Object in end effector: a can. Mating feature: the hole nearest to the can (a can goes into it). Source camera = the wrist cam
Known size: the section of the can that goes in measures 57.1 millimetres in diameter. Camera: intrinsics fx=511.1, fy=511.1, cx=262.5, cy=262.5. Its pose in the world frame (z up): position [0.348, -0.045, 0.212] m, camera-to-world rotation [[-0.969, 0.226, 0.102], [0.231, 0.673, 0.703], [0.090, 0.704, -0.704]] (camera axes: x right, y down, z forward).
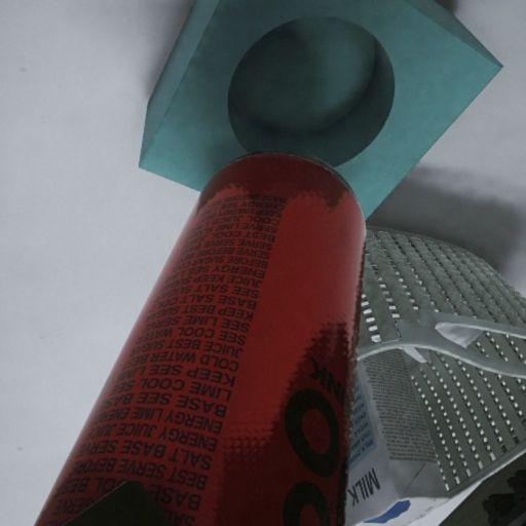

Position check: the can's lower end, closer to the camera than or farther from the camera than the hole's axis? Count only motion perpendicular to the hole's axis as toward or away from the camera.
Farther

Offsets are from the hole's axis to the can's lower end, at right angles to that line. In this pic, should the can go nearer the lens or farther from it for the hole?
Nearer

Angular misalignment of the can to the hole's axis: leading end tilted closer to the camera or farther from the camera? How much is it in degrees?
Farther, 7°

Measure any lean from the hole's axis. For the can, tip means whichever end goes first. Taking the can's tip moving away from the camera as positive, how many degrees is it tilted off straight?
7°

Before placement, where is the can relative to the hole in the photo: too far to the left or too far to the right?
It's too far to the left.

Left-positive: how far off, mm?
18.4 mm

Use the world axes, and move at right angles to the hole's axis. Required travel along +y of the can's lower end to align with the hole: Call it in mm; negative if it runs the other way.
-23.5

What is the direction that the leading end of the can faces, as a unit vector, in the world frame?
[-0.26, 0.11, -0.96]

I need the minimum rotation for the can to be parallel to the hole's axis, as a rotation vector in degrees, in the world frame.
[-7, -15, 0]

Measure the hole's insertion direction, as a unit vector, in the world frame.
[0.00, 0.00, -1.00]

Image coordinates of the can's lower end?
(283, 215)

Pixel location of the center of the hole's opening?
(311, 103)

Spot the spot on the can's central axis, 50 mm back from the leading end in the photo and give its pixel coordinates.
(253, 322)

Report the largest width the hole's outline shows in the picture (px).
172 px

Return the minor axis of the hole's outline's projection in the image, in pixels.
151 px

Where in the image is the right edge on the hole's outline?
(394, 80)

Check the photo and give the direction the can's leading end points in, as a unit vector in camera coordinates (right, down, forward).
[0.19, -0.66, 0.73]

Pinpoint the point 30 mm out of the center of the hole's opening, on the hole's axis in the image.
(326, 151)

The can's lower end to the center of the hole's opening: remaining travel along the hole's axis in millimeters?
26.5 mm

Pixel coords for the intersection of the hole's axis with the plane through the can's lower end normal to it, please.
(324, 145)

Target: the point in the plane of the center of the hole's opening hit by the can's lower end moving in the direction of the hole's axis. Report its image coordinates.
(275, 170)
